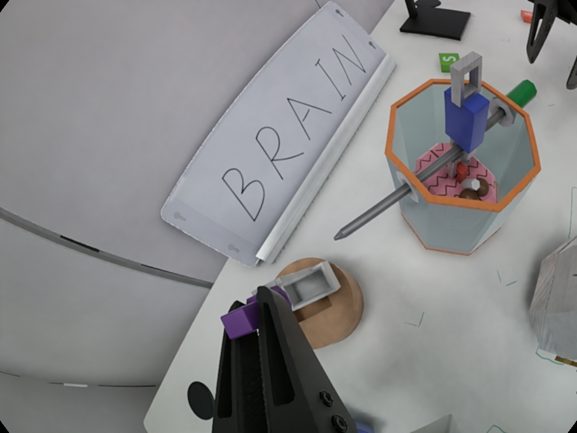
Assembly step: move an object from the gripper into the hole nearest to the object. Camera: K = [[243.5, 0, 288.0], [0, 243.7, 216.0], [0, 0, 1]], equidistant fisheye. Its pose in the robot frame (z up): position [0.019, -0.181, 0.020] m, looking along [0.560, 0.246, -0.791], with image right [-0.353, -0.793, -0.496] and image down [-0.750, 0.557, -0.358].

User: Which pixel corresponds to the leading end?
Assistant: [313, 284]
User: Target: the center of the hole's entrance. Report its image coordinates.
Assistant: [306, 303]
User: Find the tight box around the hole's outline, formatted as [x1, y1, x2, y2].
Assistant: [283, 279, 332, 325]
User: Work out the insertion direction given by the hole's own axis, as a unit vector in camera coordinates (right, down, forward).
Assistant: [0.50, 0.36, 0.79]
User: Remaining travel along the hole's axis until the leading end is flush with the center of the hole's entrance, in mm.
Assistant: 9.6 mm
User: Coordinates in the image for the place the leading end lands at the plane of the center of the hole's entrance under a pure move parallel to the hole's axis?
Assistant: [318, 285]
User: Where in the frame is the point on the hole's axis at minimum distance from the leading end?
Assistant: [301, 302]
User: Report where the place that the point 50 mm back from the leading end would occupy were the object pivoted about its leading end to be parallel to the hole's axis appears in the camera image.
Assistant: [279, 274]
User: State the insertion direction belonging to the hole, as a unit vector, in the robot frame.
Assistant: [0.00, 0.00, -1.00]
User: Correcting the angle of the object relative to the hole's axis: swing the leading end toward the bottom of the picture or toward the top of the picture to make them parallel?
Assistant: Down
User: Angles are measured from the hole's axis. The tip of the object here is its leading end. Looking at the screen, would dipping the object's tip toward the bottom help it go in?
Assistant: Yes
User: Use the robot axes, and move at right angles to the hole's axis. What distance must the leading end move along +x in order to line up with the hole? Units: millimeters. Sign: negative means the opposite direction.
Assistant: -8.6
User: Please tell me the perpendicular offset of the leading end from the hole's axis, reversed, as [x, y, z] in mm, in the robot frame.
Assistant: [-8.6, 15.7, 0.0]
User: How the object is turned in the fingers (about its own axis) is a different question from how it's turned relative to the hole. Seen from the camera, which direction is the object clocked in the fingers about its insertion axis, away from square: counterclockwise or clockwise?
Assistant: clockwise
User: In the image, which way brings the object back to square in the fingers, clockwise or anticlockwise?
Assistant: anticlockwise
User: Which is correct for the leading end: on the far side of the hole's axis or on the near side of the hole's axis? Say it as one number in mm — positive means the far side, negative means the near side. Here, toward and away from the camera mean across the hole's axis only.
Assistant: -7.0
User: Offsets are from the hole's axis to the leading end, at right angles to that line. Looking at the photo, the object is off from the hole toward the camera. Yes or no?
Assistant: Yes
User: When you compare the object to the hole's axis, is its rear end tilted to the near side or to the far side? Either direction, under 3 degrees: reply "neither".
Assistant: Near side
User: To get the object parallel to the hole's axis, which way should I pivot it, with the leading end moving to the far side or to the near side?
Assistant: Near side
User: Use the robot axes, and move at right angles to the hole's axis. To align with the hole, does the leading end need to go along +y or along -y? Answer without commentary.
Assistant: +y
